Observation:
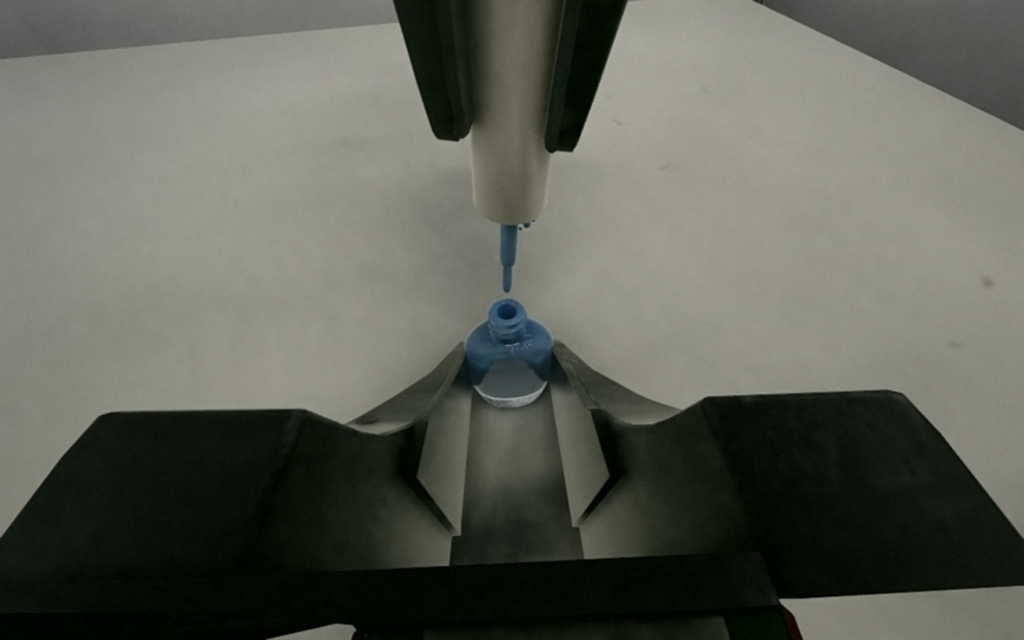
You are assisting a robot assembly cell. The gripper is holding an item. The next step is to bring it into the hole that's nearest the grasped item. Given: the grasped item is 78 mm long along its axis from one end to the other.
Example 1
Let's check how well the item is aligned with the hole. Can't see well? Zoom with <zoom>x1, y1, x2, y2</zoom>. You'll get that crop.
<zoom>430, 210, 580, 360</zoom>
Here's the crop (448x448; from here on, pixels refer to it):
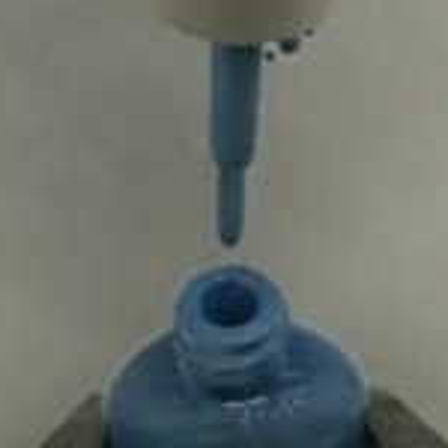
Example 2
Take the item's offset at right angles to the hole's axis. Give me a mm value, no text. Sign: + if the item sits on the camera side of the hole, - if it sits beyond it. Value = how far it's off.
-3.2
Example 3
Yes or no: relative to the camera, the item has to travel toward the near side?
Yes
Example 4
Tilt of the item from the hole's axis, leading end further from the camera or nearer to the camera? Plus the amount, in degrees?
Further, 2.9°
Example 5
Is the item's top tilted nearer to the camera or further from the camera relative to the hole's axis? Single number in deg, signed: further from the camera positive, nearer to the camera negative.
-2.9
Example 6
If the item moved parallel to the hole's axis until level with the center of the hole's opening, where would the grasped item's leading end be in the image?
(230, 278)
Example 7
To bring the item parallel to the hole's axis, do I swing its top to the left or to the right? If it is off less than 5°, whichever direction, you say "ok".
ok
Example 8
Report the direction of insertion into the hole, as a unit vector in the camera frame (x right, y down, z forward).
[0.01, 0.58, 0.81]
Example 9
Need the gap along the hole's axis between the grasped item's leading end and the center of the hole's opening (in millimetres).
5.9 mm
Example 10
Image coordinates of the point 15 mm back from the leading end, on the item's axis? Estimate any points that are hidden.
(232, 143)
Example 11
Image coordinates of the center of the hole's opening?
(229, 302)
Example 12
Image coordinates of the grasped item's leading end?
(229, 243)
